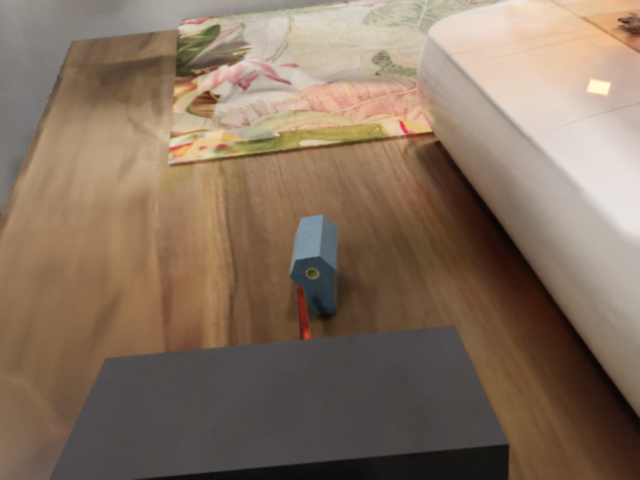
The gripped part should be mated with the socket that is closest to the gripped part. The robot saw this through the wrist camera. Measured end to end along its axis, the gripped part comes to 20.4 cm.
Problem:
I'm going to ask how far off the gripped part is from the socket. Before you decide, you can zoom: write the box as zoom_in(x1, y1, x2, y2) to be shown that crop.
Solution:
zoom_in(230, 240, 330, 340)
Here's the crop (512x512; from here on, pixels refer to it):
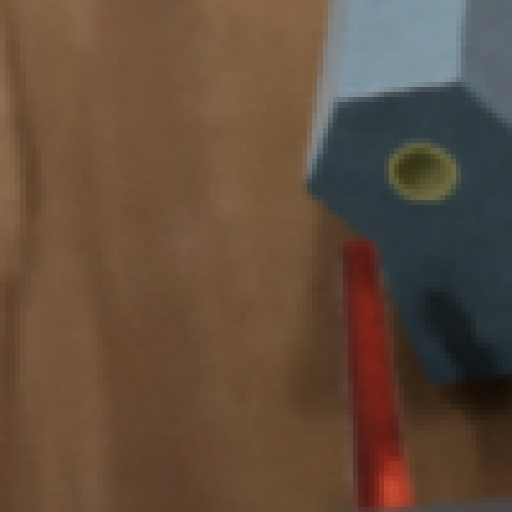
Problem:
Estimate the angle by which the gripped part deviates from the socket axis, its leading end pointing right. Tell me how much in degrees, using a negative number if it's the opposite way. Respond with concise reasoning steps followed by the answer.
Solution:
Leading end at (358, 248)
20 mm back along its center line: (371, 410)
If it were straight, that would be at (339, 405)
The difference has a component of 32.2 px right
At about 12.24 px/mm, that's 32.2 / 12.24 = 2.6 mm
Its tail end leans asin(2.6 / 20) = 7° that way, so its leading end points left
Answer: -7
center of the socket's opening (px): (422, 172)
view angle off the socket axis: 39°
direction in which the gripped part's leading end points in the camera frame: [-0.08, -0.61, 0.79]
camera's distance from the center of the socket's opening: 31.2 cm
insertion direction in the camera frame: [0.05, -0.58, 0.81]
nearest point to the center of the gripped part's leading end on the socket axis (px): (415, 244)
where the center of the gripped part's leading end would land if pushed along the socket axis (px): (366, 176)
